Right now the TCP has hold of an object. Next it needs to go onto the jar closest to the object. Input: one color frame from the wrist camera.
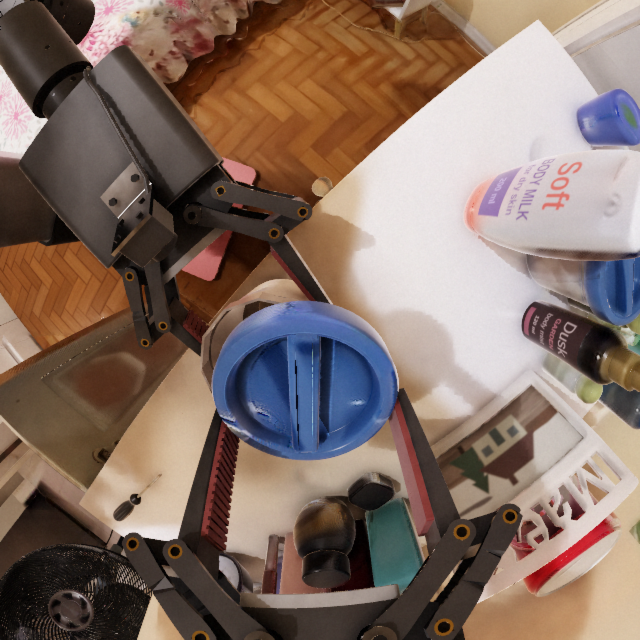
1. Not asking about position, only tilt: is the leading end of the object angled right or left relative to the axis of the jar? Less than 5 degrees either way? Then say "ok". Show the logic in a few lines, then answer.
Leading end at (304, 380)
10 mm back along its center line: (304, 392)
If it were straight, that would be at (303, 389)
The difference has a component of 1.1 px right
At about 2.12 px/mm, that's 1.1 / 2.12 = 0.5 mm
Its tail end leans asin(0.5 / 10) = 3° that way, so its leading end points left
Answer: ok

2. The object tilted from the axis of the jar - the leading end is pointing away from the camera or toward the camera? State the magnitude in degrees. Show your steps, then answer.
Leading end at (304, 380)
10 mm back along its center line: (304, 392)
If it were straight, that would be at (303, 389)
The difference has a component of 2.8 px away from the camera
At about 1.83 px/mm, that's 2.8 / 1.83 = 1.5 mm
Its tail end leans asin(1.5 / 10) = 9° that way, so its leading end points toward the camera
Answer: toward, 9 degrees

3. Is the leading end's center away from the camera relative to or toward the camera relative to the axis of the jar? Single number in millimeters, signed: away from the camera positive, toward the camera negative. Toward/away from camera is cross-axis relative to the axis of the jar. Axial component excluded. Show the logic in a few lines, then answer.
Leading end at (304, 380), jar at (265, 367)
Gap along the axis ≈ 15.8 mm
Pushed straight on, it lands at (305, 366)
Its miss has a component of 8.4 px toward the camera
Scale that way ≈ 1.64 px/mm
Offset = 8.4 / 1.64 = 5.1 mm
Answer: -5.1

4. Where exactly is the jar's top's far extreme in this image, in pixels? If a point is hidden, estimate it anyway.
(257, 423)

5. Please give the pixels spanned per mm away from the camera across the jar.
1.6

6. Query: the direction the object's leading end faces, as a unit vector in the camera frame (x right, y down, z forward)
[-0.04, -0.44, 0.90]
